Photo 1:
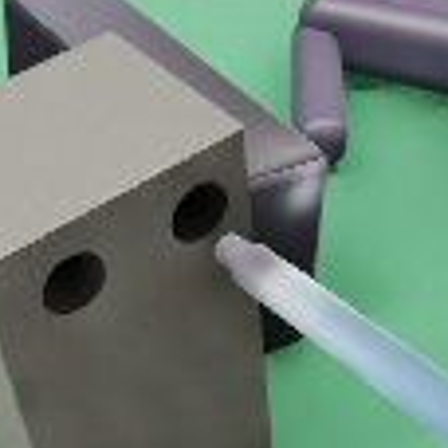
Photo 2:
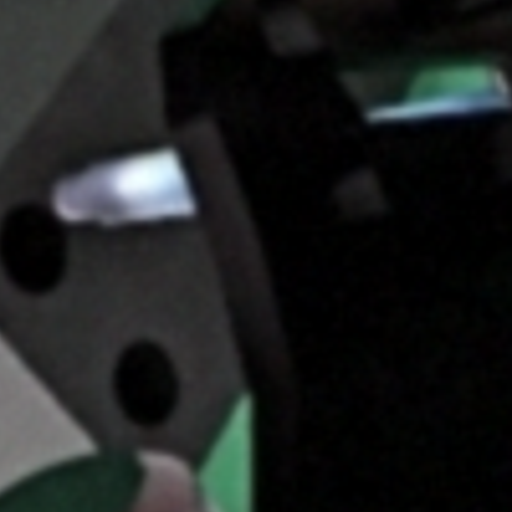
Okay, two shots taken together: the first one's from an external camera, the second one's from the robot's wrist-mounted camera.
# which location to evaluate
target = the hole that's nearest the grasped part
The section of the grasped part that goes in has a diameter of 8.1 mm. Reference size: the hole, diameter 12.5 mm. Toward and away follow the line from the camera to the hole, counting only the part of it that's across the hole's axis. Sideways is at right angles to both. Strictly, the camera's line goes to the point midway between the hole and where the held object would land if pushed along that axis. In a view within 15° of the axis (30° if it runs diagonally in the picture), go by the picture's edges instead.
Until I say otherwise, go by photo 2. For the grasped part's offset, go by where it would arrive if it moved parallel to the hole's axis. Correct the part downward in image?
Yes
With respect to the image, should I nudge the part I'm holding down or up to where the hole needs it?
down
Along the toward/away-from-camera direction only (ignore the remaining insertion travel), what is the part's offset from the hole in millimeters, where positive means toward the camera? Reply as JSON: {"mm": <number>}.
{"mm": -4.5}
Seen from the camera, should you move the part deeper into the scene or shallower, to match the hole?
Shallower
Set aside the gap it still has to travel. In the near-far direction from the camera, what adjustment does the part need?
Move it nearer the camera.
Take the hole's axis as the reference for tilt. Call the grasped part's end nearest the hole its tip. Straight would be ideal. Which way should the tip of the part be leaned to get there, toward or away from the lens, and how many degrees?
Toward the lens, 5°
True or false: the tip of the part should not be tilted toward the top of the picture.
True
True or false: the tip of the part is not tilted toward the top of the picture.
False
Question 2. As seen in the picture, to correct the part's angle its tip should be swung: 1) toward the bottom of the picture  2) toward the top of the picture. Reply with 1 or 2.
1
